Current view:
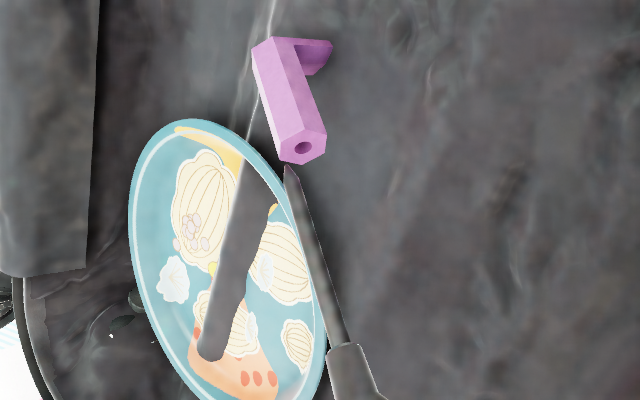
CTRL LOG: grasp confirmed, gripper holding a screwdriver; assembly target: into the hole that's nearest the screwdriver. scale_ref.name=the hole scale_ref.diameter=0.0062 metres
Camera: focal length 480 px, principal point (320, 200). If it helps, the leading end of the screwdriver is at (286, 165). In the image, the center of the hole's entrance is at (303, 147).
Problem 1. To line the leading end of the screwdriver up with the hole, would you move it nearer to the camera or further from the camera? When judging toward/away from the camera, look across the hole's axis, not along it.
Nearer
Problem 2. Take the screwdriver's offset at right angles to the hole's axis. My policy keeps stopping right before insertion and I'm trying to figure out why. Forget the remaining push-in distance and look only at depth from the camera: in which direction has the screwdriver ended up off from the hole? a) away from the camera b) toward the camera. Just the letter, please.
a
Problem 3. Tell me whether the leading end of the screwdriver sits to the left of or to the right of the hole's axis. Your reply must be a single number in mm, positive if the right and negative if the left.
-7.2
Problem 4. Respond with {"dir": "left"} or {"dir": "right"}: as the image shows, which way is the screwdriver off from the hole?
{"dir": "left"}
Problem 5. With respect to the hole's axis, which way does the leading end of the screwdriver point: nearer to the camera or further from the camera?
Further
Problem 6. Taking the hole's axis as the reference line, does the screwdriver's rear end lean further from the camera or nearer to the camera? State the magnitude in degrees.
Nearer, 4°
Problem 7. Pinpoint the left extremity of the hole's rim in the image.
(294, 150)
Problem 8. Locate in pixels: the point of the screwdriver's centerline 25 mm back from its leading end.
(304, 224)
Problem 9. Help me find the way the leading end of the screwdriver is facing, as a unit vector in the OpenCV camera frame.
[-0.26, -0.76, 0.60]
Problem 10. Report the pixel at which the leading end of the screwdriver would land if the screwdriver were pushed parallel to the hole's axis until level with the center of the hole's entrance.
(284, 158)
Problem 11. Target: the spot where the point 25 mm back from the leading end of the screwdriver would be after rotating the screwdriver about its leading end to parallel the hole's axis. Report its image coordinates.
(305, 227)
